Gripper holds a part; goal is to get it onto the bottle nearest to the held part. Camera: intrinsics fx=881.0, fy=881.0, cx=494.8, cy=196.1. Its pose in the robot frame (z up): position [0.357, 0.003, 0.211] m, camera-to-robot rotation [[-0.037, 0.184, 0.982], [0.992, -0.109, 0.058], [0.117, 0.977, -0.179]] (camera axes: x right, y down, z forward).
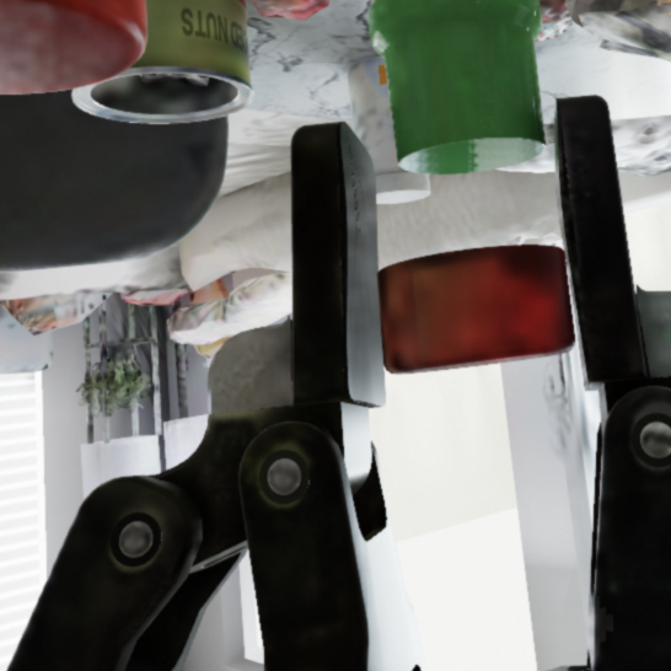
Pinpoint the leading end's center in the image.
(471, 262)
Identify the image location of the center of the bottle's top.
(472, 157)
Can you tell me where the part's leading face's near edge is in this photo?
(468, 248)
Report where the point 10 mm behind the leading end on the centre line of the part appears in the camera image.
(480, 340)
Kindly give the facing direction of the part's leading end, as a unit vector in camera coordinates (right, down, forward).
[-0.12, -0.97, 0.21]
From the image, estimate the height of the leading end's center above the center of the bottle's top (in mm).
16
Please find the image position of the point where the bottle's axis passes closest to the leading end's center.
(485, 267)
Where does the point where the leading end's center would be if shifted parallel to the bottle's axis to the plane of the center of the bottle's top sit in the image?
(457, 144)
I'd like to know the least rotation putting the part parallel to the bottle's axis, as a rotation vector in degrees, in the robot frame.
[0, 2, 0]
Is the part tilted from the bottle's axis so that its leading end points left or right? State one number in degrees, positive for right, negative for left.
0
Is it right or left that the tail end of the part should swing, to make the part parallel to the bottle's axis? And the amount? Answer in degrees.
0°
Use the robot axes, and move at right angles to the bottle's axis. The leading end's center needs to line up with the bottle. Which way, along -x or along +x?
+x
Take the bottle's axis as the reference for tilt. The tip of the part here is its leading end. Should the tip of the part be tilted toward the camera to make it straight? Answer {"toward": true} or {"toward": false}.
{"toward": true}
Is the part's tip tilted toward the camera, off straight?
No.
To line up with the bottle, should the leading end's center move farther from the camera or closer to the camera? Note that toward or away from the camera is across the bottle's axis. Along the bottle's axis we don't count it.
Farther
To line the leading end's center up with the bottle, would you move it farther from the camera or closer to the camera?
Farther
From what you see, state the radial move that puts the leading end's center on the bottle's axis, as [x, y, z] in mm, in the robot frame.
[8.7, 2.1, 0.0]
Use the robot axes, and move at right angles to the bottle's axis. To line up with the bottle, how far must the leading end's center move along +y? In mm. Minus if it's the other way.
2
